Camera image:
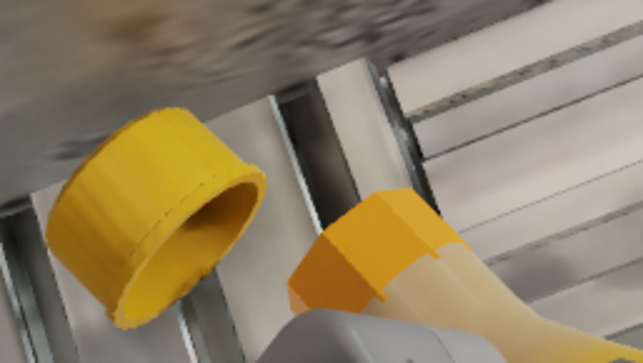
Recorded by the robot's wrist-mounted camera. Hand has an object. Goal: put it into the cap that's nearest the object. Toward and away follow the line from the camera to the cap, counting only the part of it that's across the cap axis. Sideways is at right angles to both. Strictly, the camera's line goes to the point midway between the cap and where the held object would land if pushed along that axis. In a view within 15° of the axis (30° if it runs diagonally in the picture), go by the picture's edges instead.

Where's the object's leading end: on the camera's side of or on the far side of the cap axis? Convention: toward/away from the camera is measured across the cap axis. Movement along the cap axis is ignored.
Far side

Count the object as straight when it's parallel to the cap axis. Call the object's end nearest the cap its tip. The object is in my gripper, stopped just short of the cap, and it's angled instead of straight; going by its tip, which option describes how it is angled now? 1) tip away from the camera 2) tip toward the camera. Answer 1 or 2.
1

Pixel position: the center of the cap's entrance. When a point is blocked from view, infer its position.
(193, 250)

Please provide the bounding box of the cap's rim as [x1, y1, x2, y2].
[123, 182, 258, 319]

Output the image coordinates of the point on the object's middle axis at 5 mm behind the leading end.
(370, 270)

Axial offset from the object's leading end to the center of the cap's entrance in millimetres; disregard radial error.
16.8 mm
